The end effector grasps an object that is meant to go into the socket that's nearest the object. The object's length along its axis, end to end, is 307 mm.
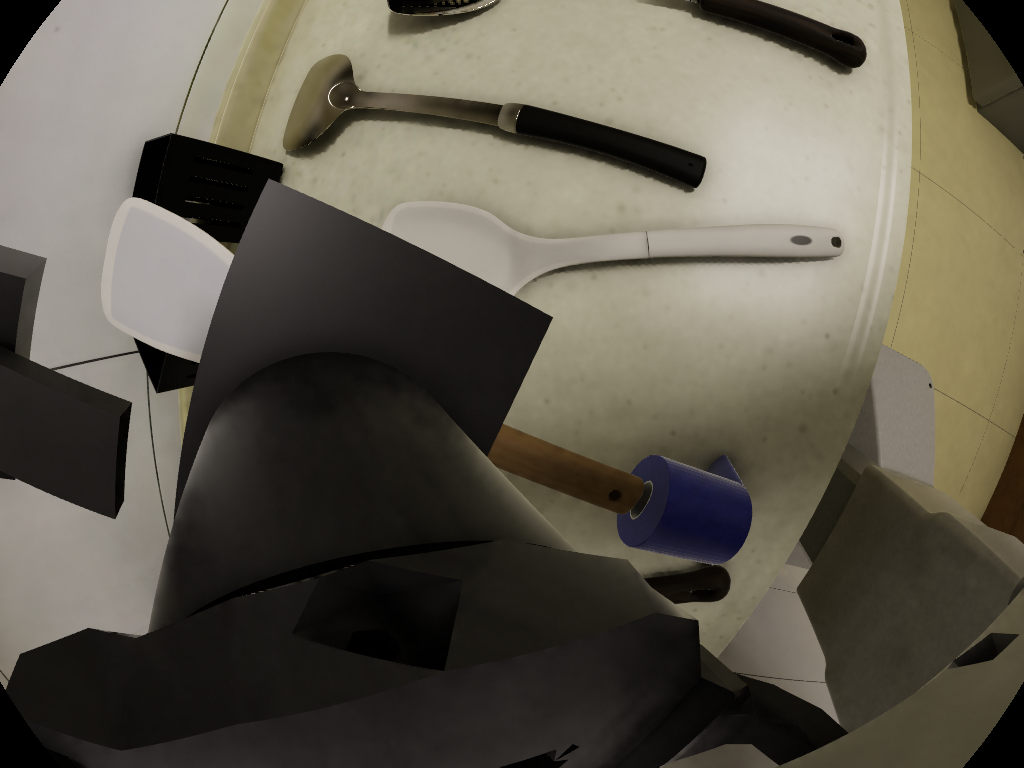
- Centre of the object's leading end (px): (636, 498)
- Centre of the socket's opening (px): (641, 500)
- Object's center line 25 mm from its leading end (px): (594, 482)
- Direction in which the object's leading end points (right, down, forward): [0.90, 0.40, 0.19]
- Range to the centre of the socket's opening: 22.5 cm
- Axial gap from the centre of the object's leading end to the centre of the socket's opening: 13 mm
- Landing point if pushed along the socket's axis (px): (658, 504)

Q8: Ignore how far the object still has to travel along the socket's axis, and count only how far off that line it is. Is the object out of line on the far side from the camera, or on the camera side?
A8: On the camera side, 19 mm.

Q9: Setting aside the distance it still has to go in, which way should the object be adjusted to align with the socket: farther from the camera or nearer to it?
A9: Farther

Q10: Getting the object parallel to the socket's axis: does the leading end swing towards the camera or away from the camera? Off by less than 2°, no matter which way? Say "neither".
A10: Towards
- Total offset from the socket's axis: 19 mm
